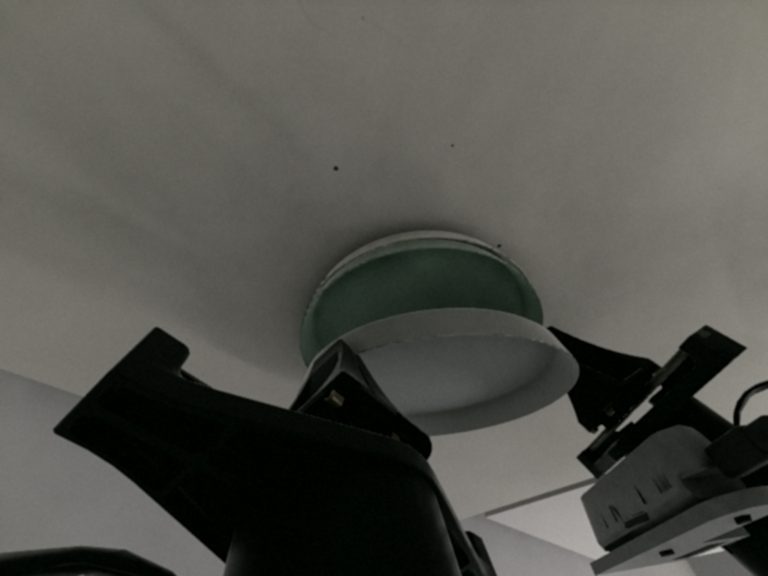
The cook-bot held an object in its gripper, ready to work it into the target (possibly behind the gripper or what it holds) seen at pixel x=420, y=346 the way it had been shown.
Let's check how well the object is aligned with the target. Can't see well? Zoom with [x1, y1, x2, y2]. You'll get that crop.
[240, 100, 650, 510]
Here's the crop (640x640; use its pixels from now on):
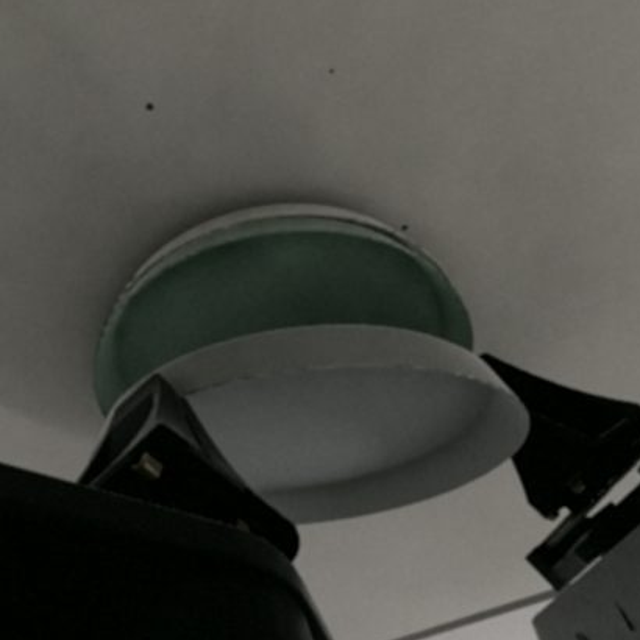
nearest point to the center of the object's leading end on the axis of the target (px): [288, 422]
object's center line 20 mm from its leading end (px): [302, 467]
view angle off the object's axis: 67°
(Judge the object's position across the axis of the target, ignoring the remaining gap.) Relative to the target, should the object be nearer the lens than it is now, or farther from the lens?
Nearer
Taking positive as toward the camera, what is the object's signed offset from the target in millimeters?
-3.1 mm
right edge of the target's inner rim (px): [466, 351]
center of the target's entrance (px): [281, 385]
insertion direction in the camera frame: [-0.06, -0.64, 0.77]
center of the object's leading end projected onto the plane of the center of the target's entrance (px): [288, 388]
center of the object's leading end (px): [296, 424]
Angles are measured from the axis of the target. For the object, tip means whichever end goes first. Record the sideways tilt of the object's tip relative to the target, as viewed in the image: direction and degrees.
Right, 3°
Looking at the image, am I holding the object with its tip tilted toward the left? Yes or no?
No
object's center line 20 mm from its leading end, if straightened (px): [303, 463]
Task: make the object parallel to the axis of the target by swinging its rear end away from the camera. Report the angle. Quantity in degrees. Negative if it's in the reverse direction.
-12
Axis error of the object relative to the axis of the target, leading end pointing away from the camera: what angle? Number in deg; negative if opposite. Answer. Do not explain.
-12
